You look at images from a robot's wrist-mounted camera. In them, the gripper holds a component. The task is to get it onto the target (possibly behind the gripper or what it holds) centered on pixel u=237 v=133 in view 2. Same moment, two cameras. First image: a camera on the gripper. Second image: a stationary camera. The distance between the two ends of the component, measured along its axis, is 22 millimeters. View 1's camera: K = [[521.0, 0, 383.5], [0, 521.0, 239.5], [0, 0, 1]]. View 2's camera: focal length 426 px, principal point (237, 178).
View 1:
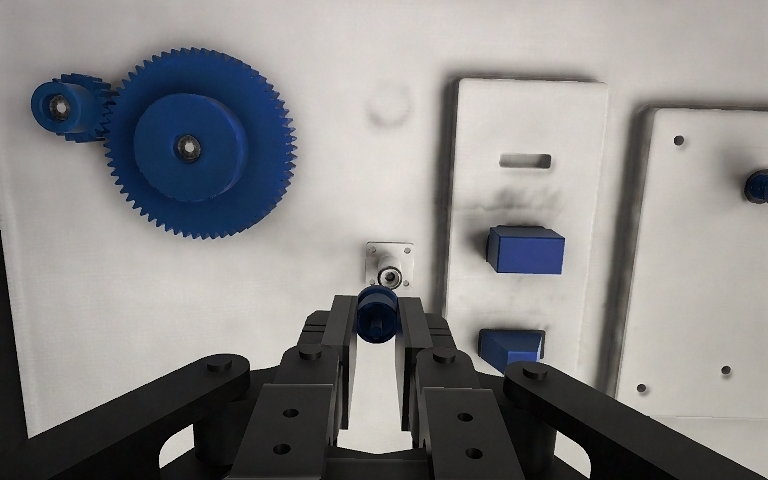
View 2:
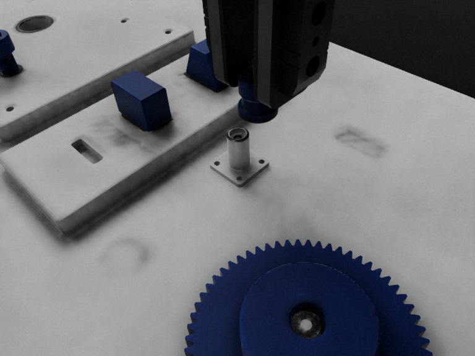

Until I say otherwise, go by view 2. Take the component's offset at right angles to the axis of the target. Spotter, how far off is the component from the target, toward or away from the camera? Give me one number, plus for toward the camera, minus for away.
-2.1 mm
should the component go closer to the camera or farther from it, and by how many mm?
closer to the camera, 2.1 mm
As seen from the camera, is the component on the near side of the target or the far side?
far
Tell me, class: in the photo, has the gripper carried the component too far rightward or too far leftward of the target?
It has carried it too far rightward.
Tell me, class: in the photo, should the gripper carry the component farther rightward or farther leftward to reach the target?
It should carry it farther leftward.
